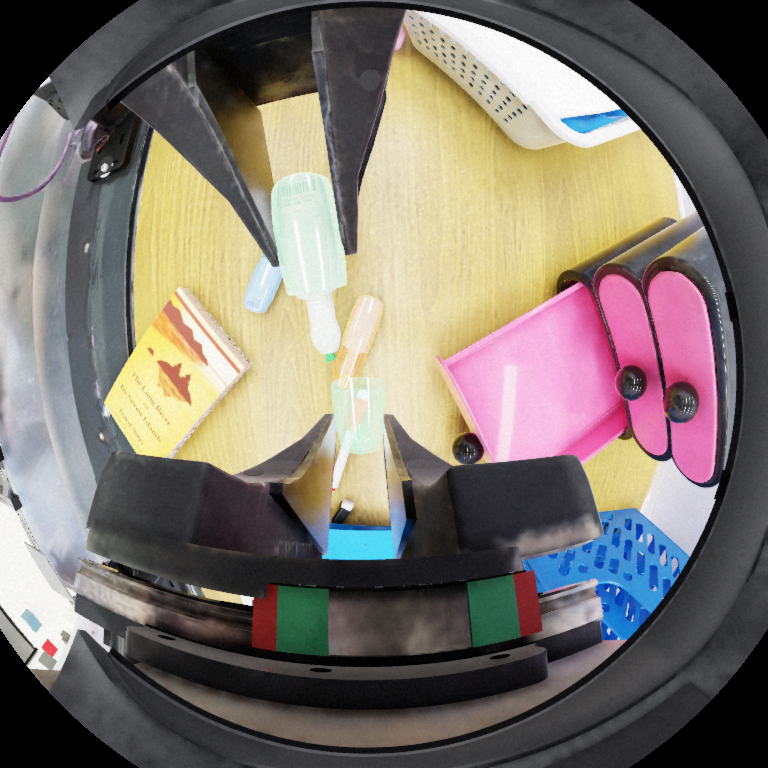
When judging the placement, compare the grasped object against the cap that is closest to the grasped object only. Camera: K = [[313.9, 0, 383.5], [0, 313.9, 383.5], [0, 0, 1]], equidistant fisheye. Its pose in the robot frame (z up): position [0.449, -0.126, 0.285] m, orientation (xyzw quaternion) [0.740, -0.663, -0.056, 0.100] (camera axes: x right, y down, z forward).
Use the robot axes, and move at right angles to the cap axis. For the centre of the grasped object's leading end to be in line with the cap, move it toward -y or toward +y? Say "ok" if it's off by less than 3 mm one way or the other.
-y

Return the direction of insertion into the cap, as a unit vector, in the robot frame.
[-0.97, -0.13, -0.20]

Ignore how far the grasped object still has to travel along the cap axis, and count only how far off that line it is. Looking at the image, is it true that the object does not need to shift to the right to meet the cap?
No

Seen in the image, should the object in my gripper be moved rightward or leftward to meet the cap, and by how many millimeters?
Rightward, 11.6 mm

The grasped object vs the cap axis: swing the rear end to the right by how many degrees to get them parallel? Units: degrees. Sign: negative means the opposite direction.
7

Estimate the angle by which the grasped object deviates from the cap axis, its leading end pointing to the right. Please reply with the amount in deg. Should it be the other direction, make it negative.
7

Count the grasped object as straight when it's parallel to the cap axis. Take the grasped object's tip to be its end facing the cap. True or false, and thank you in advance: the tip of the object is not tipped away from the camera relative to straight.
False

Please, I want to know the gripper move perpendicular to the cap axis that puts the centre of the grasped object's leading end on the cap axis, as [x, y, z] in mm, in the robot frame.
[1.5, -11.6, 0.1]

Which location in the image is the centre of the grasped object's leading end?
(331, 361)

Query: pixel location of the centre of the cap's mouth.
(358, 383)

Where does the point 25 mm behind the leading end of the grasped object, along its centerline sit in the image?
(320, 308)

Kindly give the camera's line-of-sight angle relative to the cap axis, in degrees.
66°

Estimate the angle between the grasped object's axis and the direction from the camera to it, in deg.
67°

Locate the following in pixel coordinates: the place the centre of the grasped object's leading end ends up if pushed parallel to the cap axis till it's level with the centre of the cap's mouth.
(332, 383)
